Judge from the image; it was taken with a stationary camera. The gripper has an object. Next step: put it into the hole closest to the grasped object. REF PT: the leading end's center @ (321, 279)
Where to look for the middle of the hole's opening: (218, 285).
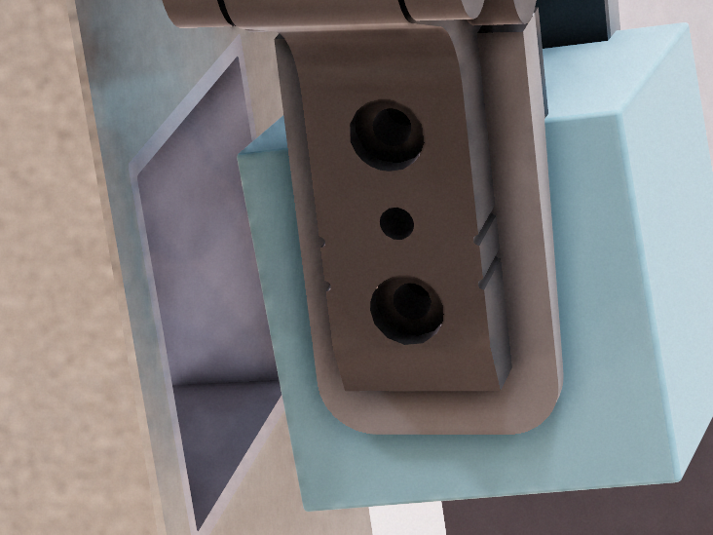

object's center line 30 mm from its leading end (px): (628, 248)
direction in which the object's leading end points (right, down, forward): [-0.95, 0.11, 0.30]
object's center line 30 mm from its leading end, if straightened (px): (632, 262)
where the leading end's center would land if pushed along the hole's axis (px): (219, 285)
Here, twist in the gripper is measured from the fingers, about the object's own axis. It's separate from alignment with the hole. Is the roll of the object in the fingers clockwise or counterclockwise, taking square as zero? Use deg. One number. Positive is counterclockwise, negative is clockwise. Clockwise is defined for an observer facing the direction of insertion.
-5
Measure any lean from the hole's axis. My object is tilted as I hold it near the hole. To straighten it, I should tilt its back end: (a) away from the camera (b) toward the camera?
a
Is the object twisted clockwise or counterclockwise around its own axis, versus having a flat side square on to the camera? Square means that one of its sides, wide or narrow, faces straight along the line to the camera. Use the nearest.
counterclockwise
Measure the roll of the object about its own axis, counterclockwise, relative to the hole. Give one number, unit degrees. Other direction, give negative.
-4
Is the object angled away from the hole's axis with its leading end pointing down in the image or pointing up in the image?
down
